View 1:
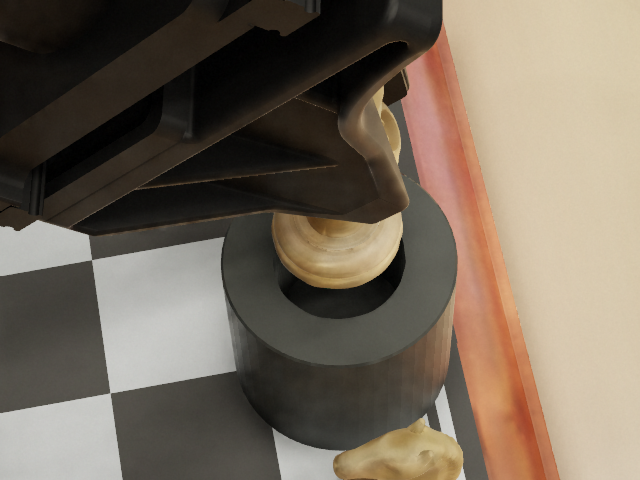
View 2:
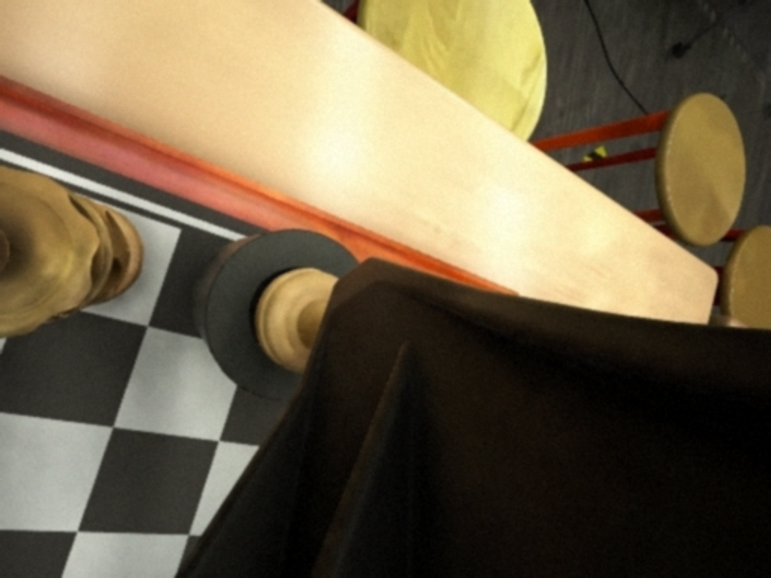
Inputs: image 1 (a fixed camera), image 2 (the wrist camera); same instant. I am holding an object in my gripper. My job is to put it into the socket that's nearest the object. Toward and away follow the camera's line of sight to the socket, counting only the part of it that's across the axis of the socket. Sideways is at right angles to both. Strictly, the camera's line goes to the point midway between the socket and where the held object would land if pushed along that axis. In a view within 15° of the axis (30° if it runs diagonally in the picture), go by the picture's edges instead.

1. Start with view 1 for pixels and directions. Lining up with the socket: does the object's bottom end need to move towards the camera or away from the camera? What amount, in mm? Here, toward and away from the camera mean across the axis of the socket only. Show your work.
View 1: leading end at [336, 230], socket at [339, 258]
View 2: leading end at [304, 319], socket at [298, 315]
Let g be the gap along the axis, d the offset away from view 1's camera, and s the offset to the right in view 1
s ≈ -0.3 mm
In view 1 it looks 6.6 mm out along the axis: 0.46 g + 0.89 d = 6.6
In view 2 it looks 2.0 mm out along the axis: 0.31 g - 0.95 d + 0.05 s = 2.0
Solving: g = 11.3 mm, d = 1.6 mm
Final answer: 1.6 mm towards

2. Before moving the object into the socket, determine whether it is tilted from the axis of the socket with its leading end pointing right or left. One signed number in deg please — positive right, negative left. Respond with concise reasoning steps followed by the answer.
Leading end at [336, 230]
10 mm back along its center line: [337, 213]
If it were straight, that would be at [336, 209]
The difference has a component of 1.0 px right
At about 4.41 px/mm, that's 1.0 / 4.41 = 0.2 mm
Its back end leans asin(0.2 / 10) = 1° that way, so its leading end points left
Final answer: -1

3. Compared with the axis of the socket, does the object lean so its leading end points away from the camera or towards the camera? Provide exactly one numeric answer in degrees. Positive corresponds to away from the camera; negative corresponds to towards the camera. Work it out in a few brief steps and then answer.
Leading end at [336, 230]
10 mm back along its center line: [337, 213]
If it were straight, that would be at [336, 209]
The difference has a component of 3.3 px towards the camera
At about 3.87 px/mm, that's 3.3 / 3.87 = 0.9 mm
Its back end leans asin(0.9 / 10) = 5° that way, so its leading end points away from the camera
Final answer: 5
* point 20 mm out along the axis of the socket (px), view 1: [337, 218]
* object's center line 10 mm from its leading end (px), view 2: [317, 324]
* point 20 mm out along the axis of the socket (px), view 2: [318, 324]
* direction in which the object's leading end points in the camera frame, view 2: [-0.54, -0.08, 0.84]
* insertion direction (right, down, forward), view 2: [-0.47, -0.06, 0.88]
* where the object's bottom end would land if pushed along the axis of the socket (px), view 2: [293, 314]
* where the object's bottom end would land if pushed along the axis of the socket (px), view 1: [337, 252]
